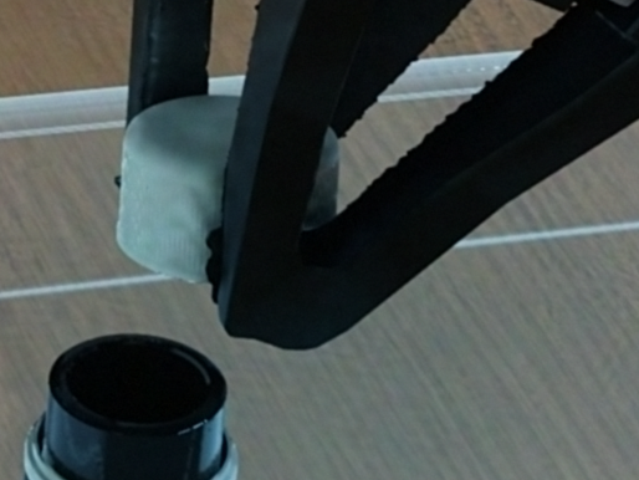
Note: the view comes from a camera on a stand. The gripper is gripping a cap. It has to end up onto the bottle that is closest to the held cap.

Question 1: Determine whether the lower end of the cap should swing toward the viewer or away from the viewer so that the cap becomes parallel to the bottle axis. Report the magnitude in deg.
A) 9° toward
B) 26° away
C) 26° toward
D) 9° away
D
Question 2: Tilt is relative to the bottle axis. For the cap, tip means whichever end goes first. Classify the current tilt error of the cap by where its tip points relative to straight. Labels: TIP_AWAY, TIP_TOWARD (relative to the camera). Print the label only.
TIP_TOWARD
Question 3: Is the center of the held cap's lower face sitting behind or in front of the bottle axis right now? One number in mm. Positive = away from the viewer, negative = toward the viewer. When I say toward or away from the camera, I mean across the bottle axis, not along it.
8
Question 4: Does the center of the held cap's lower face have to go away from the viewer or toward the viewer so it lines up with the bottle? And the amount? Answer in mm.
toward, 8 mm
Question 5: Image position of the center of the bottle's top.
(138, 381)
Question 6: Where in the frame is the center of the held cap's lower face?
(226, 241)
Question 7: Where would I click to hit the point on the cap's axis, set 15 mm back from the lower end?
(232, 138)
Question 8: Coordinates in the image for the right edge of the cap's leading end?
(336, 248)
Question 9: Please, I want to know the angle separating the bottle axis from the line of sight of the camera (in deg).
55°
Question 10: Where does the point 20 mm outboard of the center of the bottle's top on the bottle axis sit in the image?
(150, 258)
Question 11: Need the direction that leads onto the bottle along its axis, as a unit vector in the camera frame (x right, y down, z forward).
[-0.12, 0.82, 0.57]
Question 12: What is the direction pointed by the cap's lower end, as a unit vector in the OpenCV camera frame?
[-0.07, 0.90, 0.44]
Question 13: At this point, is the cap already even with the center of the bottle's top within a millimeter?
no
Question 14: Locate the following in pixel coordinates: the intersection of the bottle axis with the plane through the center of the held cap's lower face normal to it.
(149, 266)
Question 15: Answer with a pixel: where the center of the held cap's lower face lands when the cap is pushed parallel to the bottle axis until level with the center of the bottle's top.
(214, 355)
